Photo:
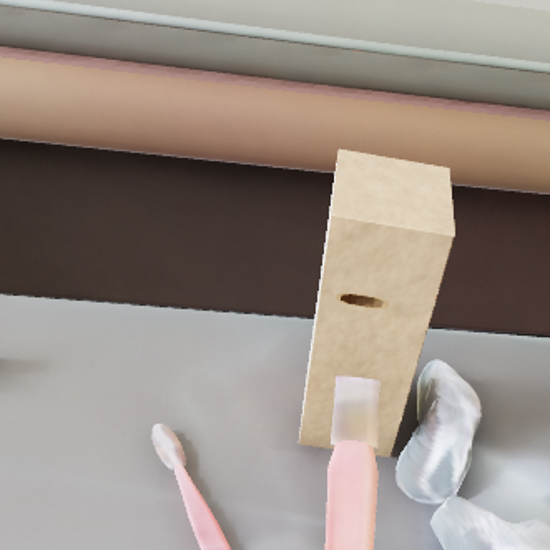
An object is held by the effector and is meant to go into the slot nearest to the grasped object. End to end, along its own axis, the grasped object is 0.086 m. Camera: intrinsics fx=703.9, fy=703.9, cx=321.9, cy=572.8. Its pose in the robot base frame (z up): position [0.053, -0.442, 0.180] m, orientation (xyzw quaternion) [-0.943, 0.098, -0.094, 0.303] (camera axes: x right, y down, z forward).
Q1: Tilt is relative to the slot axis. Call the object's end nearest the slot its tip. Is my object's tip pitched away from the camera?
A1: No.
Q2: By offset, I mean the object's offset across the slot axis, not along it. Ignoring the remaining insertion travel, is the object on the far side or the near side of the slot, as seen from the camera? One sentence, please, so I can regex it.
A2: It is on the near side.
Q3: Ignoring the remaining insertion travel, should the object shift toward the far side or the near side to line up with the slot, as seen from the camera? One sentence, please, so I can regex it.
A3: It should shift toward the far side.
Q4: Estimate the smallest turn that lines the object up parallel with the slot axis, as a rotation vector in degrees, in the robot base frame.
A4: [-15, 5, -2]
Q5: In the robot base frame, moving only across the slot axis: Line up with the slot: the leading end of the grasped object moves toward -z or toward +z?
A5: -z
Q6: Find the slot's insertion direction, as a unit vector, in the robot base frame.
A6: [0.31, 0.95, 0.00]
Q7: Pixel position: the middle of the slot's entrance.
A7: (362, 300)
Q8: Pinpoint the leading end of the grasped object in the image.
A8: (357, 379)
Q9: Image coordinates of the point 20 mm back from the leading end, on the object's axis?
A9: (352, 471)
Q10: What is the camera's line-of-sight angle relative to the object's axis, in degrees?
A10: 53
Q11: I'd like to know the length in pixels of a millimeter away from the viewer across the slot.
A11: 4.1
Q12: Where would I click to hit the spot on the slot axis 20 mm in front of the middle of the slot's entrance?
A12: (359, 356)
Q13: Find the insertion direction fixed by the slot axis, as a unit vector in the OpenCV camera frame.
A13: [0.07, -0.80, 0.60]
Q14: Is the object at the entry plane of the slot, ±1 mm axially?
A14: no
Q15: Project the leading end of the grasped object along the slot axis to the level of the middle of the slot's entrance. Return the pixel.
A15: (363, 288)
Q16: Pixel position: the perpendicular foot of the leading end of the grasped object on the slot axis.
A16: (357, 392)
